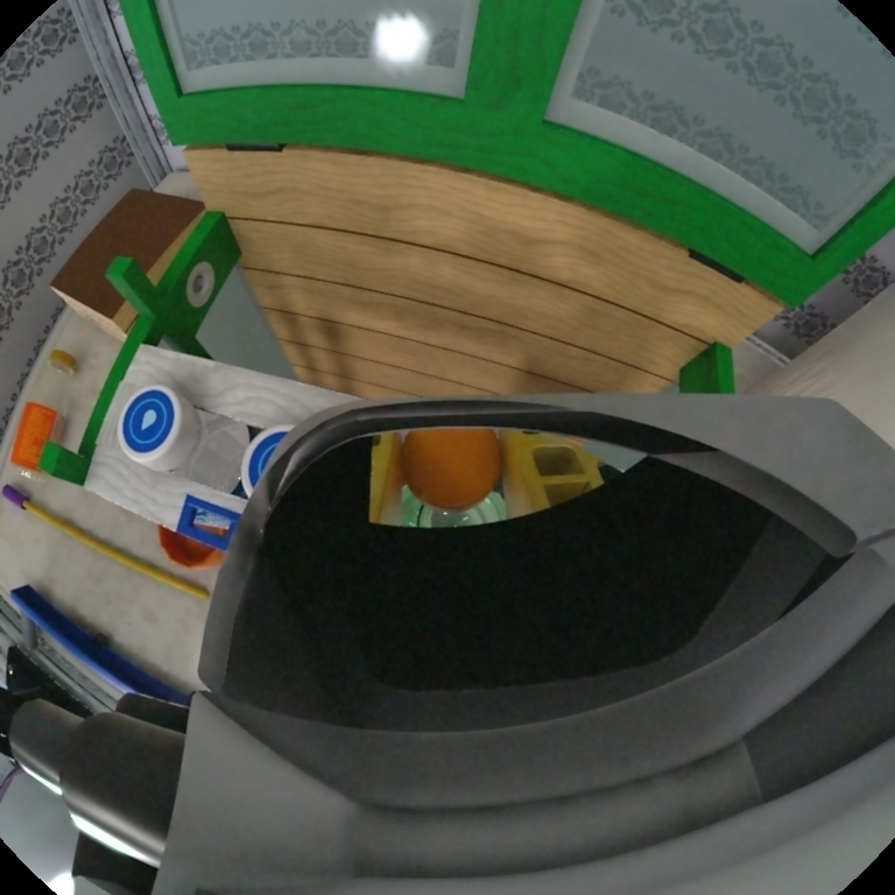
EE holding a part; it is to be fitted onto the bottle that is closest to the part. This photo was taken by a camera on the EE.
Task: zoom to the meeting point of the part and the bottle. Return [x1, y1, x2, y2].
[280, 360, 570, 650]
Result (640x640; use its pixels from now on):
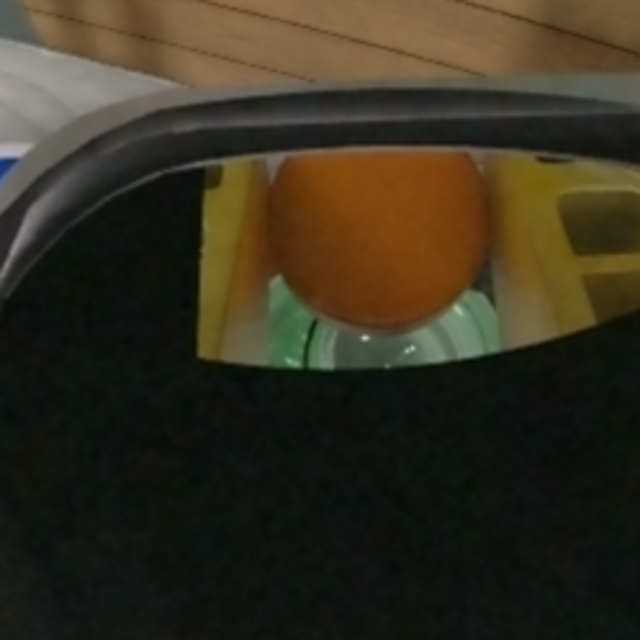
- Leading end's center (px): [377, 232]
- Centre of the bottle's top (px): [408, 355]
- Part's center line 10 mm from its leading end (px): [378, 218]

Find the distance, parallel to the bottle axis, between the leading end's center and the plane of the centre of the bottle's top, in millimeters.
Hard to tell when looking along the axis: roughly 0 to 9 mm. A side view would help.
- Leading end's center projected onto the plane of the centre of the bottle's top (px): [375, 237]
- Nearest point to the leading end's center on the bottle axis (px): [412, 353]

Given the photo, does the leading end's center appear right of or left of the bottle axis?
Left

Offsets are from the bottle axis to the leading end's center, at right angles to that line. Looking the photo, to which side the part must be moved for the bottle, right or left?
Right

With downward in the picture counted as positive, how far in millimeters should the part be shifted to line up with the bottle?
+17.1 mm

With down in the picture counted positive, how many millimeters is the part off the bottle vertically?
-17.1 mm

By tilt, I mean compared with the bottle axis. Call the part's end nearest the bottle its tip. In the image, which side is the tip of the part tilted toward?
Right

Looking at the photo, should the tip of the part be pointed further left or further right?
It should be pointed further left.

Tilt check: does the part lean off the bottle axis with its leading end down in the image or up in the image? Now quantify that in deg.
2 degrees up

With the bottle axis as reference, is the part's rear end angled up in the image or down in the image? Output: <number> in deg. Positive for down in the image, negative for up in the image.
2
